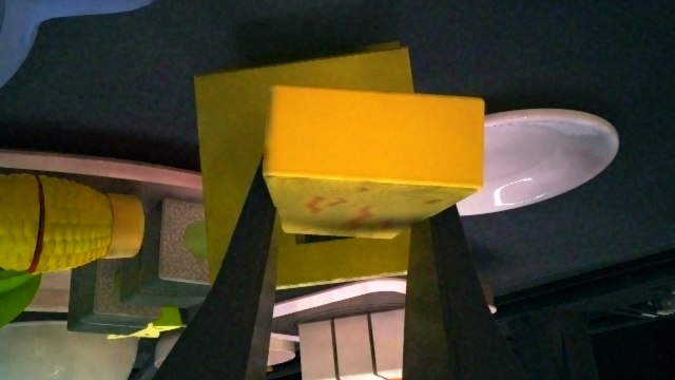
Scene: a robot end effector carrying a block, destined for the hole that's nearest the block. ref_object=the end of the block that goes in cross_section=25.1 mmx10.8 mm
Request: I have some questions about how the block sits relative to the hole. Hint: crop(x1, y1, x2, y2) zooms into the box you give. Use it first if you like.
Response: crop(210, 20, 540, 350)
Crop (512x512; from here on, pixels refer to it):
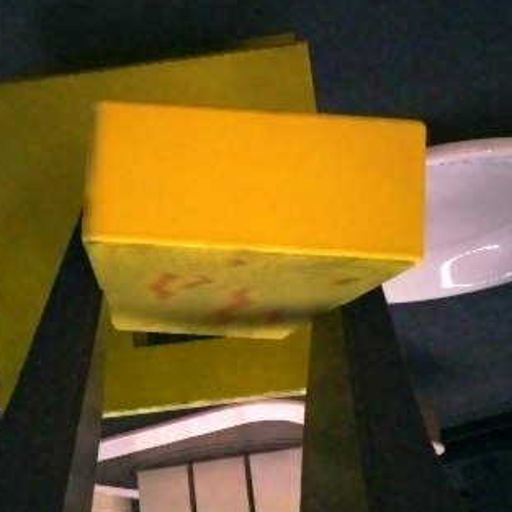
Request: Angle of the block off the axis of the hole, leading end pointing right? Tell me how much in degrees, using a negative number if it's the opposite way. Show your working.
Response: Leading end at x=200, y=298
50 mm back along its center line: x=228, y=240
If it were straight, that would be at x=163, y=233
The difference has a component of 64.2 px right
At about 10.06 px/mm, that's 64.2 / 10.06 = 6.4 mm
Its tail end leans asin(6.4 / 50) = 7° that way, so its leading end points left
=> -7
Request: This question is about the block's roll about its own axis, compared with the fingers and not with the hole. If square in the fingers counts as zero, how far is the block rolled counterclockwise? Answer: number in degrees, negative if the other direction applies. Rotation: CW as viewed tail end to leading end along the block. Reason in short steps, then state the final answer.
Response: Across its leading end, its midline runs from x=116, y=293 to x=283, y=303
Square in the fingers, that would run from x=116, y=292 to x=283, y=304
So it's rolled about 1° counterclockwise
=> 1
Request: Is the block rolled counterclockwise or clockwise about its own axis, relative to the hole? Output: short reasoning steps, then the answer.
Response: Across its leading end, its midline runs from x=116, y=293 to x=283, y=303
Matched to the hole, that would run from x=116, y=307 to x=283, y=289
So it's rolled about 10° clockwise
=> clockwise
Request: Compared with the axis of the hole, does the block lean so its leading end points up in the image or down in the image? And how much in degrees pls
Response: up, 1°
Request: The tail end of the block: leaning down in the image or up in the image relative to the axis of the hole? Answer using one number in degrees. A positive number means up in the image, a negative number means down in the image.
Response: -1
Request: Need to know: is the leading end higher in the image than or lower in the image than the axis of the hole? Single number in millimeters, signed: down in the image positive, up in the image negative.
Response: 1.4
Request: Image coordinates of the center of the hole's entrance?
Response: x=212, y=299
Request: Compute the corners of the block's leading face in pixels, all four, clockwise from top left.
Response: x=118, y=257, x=285, y=268, x=282, y=339, x=113, y=329
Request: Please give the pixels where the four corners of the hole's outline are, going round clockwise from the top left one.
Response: x=125, y=270, x=290, y=250, x=300, y=328, x=133, y=348
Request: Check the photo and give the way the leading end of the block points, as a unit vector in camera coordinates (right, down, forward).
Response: [-0.05, 0.15, 0.99]
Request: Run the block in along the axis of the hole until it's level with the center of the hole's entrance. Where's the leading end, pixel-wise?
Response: x=205, y=308
